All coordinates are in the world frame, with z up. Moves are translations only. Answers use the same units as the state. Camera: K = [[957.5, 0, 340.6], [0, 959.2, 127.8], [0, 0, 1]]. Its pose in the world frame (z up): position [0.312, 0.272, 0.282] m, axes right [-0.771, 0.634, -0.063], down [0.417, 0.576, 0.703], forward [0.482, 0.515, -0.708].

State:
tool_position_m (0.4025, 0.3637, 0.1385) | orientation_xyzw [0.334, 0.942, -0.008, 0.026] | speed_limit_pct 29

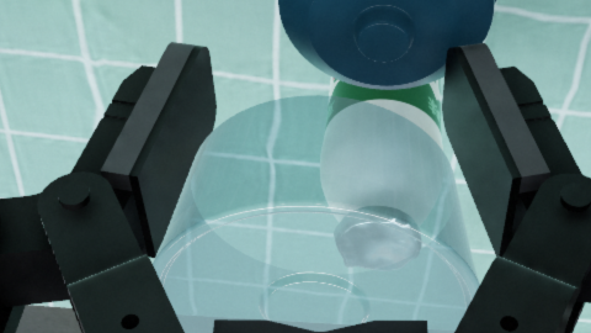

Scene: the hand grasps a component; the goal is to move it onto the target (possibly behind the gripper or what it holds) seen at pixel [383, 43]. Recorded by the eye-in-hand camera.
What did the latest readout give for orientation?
[0.334, 0.942, -0.008, 0.026]
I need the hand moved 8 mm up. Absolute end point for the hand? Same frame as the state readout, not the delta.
(0.4025, 0.3637, 0.1465)
